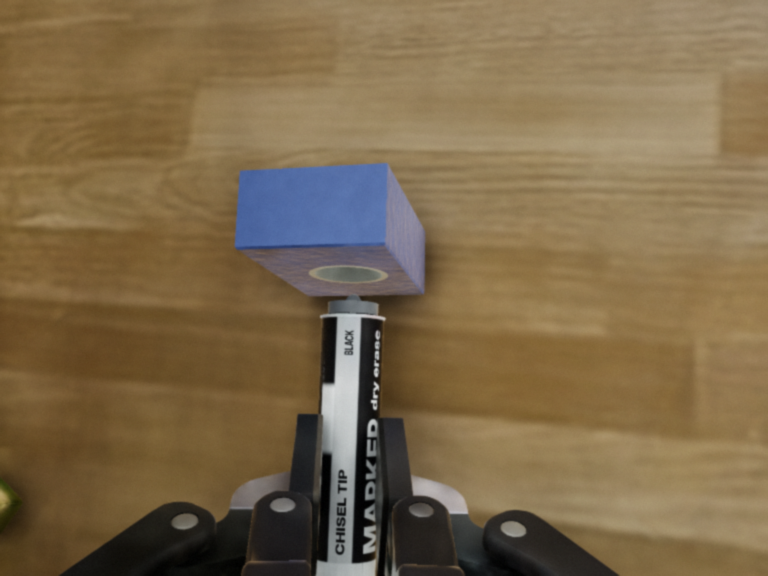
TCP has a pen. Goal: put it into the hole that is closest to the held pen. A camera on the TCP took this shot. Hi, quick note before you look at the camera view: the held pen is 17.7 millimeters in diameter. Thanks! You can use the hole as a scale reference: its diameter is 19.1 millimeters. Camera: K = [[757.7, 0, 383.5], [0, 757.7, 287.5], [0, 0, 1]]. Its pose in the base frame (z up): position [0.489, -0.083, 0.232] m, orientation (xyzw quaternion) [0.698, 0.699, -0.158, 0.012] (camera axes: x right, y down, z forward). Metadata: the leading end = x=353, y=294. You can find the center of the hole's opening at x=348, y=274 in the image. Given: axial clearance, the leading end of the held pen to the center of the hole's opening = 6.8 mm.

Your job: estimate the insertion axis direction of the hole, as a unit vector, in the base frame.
[-1.00, 0.00, 0.00]

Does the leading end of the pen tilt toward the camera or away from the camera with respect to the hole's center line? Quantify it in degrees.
Toward, 4 degrees

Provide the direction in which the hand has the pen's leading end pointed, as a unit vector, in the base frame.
[-1.00, 0.02, 0.06]

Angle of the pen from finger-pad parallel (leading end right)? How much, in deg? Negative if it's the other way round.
0

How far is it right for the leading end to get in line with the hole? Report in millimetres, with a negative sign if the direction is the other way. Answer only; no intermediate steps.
-1.6

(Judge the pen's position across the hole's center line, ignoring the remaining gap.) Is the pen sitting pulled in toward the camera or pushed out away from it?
Pulled in toward the camera, 6.3 mm.

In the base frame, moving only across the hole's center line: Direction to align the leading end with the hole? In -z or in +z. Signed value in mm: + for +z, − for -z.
-5.6

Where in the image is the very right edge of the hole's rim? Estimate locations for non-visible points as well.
x=382, y=276

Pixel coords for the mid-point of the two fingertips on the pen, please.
x=348, y=451

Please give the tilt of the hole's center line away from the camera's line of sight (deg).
77 degrees

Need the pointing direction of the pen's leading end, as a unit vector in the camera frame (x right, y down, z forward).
[0.03, -0.99, 0.14]

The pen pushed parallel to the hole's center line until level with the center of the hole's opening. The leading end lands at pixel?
x=354, y=269

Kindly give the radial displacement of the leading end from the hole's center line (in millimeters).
6.5 mm
